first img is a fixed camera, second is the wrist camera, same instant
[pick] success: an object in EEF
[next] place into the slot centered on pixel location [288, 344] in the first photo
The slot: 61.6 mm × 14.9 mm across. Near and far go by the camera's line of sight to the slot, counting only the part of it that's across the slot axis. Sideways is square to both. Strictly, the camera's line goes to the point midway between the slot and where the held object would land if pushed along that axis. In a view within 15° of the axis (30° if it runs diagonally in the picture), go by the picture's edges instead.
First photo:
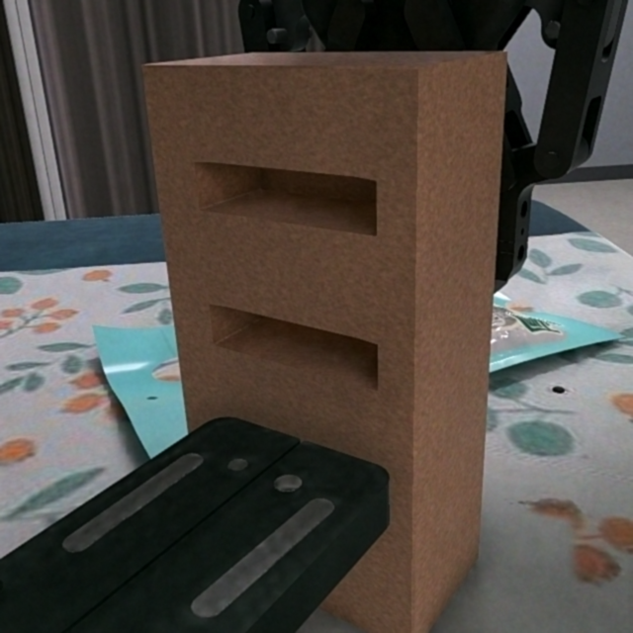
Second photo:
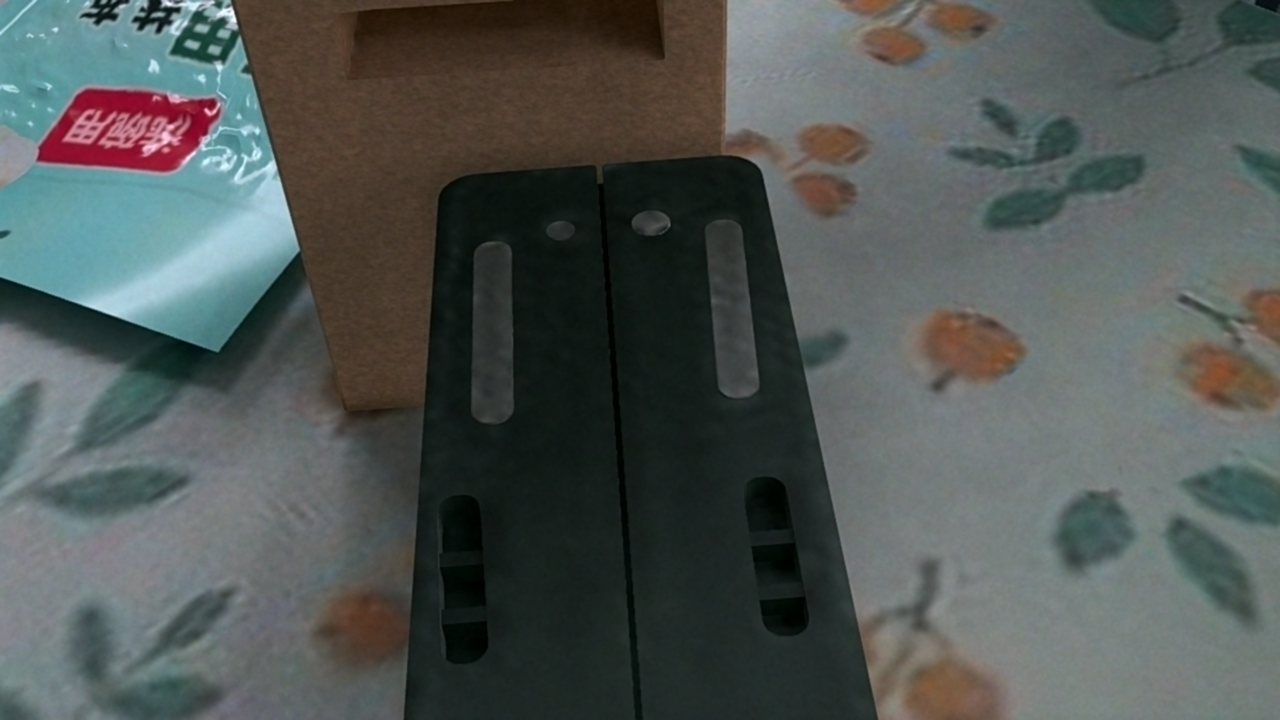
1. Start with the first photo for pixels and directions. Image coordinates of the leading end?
(304, 460)

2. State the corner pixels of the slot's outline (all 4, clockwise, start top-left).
(208, 302), (377, 342), (378, 391), (213, 345)

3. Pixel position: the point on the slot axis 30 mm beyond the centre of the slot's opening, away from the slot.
(221, 385)

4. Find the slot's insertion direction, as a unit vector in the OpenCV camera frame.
[0.56, -0.34, 0.75]

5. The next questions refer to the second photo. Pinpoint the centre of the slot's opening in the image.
(502, 36)

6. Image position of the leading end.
(601, 192)

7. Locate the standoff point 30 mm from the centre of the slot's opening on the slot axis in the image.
(501, 129)

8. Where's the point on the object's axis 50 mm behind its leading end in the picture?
(614, 377)

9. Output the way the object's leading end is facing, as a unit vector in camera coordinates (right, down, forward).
[-0.07, -0.71, 0.70]

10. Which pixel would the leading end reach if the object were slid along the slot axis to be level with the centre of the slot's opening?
(597, 140)

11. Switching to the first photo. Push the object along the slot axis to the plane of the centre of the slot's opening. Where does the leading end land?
(337, 432)

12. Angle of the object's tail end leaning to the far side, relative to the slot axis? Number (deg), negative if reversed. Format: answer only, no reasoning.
0

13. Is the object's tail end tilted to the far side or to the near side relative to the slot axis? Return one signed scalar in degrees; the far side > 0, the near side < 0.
0

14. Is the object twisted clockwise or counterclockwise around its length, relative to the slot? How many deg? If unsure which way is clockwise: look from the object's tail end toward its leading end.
counterclockwise, 1°
